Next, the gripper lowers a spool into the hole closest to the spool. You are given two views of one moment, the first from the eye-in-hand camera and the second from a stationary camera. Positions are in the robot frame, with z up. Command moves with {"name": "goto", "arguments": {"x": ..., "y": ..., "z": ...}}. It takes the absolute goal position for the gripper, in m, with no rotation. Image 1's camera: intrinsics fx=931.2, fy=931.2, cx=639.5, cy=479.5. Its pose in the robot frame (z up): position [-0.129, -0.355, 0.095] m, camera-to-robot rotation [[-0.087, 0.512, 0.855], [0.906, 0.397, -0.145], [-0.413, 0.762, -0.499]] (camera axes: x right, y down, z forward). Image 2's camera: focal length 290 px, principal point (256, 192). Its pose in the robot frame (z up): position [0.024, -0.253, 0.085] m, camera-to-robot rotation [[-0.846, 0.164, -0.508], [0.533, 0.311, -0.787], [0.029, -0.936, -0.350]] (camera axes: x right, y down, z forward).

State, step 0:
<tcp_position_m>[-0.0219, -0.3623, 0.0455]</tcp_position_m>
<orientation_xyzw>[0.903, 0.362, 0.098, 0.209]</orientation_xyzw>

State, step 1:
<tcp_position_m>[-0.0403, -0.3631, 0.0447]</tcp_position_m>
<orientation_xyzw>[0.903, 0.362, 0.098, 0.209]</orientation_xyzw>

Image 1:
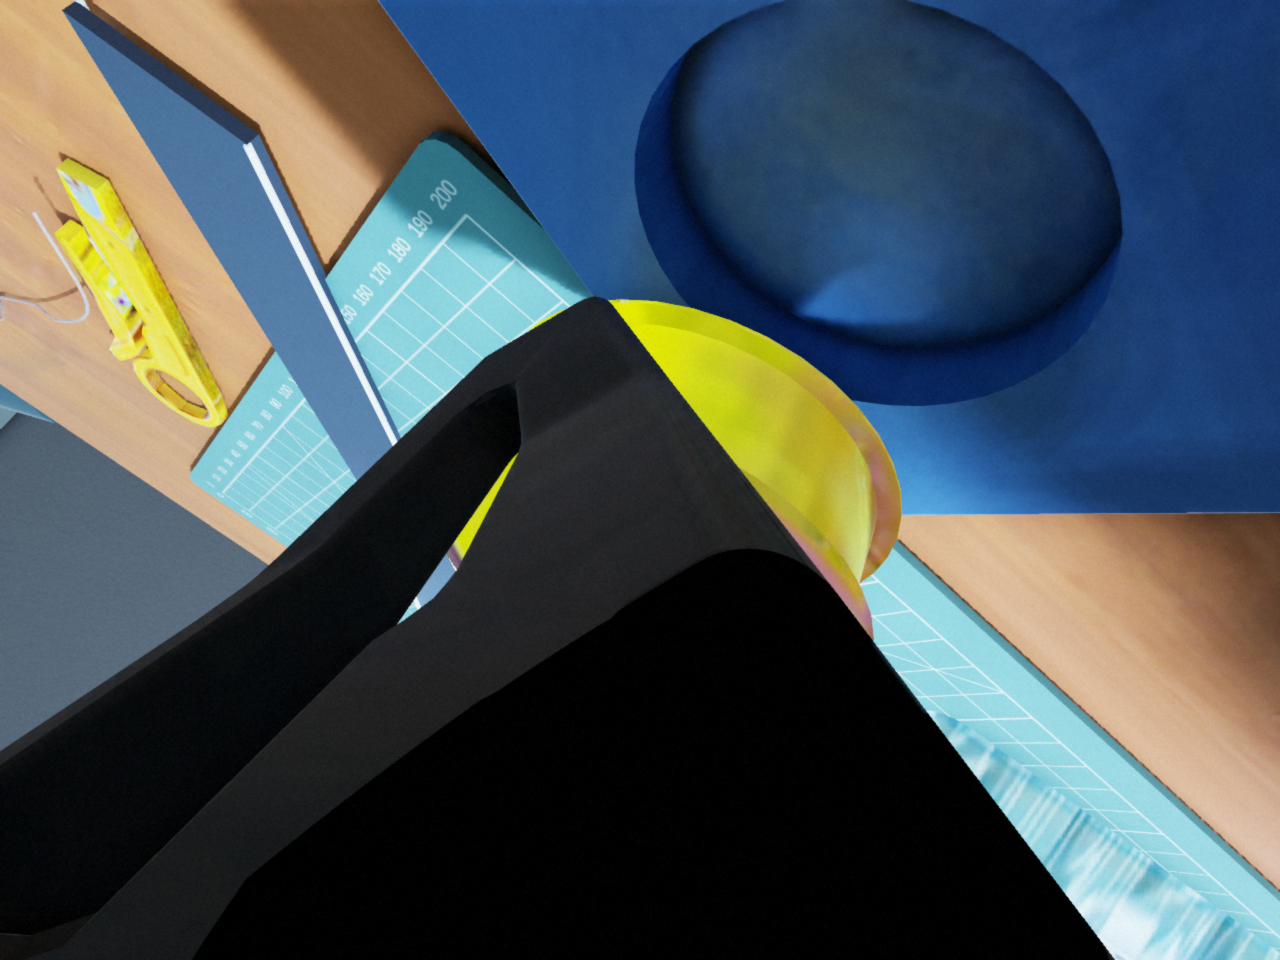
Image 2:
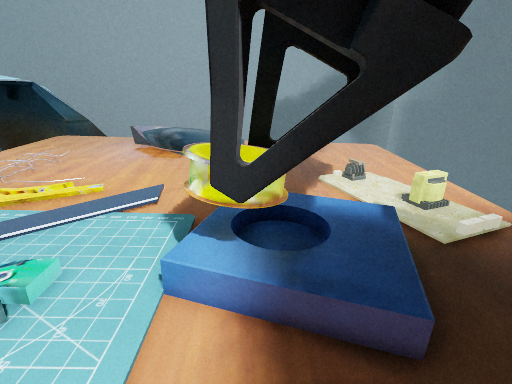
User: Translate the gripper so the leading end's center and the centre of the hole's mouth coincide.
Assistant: {"name": "goto", "arguments": {"x": -0.0622, "y": -0.3562, "z": 0.0236}}

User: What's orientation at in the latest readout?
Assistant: [0.903, 0.362, 0.098, 0.209]
